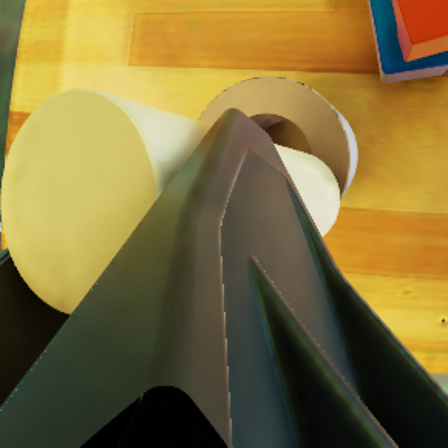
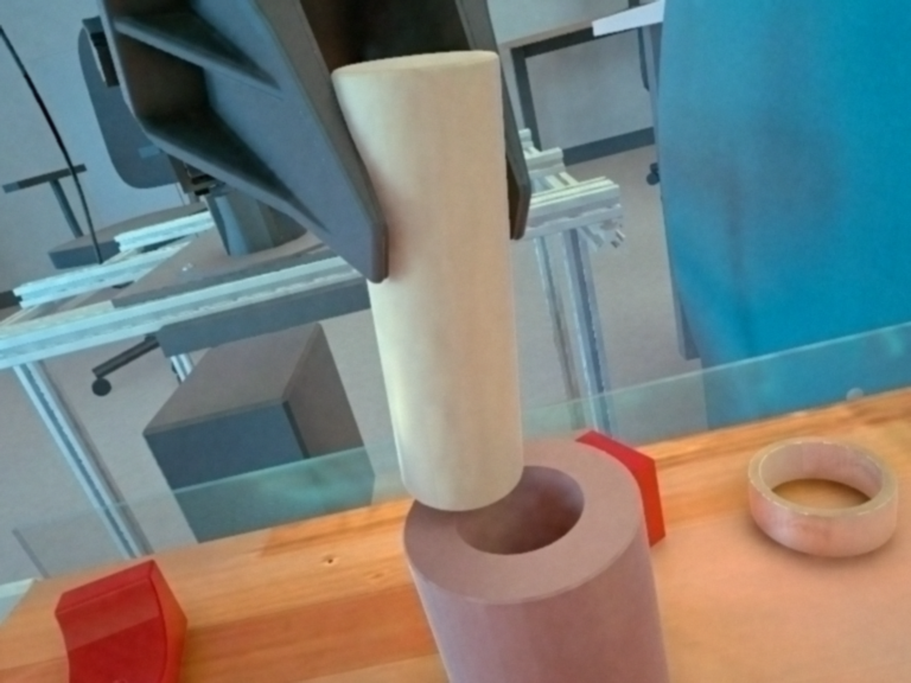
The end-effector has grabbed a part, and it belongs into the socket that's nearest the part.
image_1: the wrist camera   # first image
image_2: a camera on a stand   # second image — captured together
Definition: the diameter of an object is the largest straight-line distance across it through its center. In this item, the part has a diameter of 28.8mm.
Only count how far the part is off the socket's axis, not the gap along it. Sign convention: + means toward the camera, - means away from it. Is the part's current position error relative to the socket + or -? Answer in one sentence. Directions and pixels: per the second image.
The error is -.
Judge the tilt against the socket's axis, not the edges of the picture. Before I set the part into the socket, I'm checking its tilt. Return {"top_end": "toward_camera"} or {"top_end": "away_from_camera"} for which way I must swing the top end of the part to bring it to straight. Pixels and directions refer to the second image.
{"top_end": "away_from_camera"}
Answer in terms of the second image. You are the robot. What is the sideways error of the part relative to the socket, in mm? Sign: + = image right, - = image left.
-10.0 mm
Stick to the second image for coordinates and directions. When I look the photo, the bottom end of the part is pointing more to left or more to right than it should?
left
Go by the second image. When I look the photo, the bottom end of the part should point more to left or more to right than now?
right
